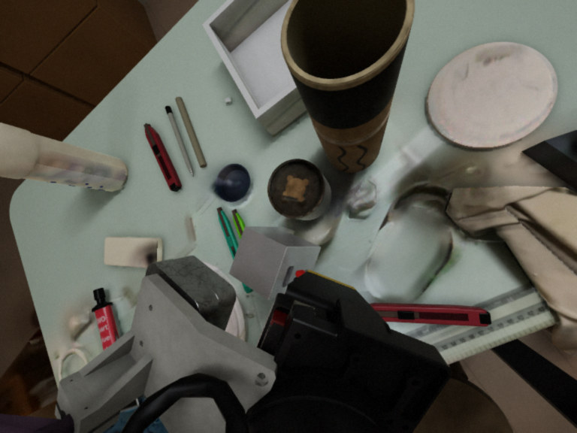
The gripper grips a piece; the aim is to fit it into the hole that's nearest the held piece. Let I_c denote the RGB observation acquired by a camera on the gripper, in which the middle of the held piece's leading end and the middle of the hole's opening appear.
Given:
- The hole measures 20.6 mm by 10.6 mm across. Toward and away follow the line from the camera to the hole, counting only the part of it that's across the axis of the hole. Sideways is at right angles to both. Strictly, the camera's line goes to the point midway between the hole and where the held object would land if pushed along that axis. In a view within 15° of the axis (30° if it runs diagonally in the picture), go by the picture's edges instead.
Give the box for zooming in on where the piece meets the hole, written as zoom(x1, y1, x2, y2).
zoom(250, 230, 350, 330)
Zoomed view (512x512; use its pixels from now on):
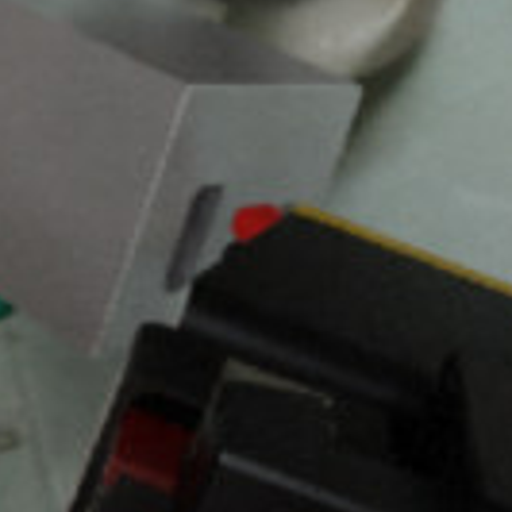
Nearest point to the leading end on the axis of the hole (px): (223, 256)
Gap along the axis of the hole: 7 mm
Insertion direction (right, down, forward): [-0.80, -0.31, 0.51]
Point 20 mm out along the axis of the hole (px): (288, 293)

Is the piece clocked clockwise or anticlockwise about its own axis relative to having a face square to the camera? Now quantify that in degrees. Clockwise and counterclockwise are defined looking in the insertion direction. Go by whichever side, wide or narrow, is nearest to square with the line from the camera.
Anticlockwise, 31.5°
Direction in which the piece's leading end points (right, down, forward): [-0.62, -0.40, 0.67]

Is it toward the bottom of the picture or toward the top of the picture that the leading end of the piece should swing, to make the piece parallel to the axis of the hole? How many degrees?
Down, 11.4°
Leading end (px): (233, 246)

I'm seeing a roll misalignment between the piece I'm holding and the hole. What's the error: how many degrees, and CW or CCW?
6.4° CCW

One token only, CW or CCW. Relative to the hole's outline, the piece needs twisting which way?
CW
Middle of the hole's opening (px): (192, 239)

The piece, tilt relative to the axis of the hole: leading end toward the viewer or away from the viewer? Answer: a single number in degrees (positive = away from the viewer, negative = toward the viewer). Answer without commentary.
9.6
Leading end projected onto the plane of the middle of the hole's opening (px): (203, 229)
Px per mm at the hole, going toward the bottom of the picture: 5.8
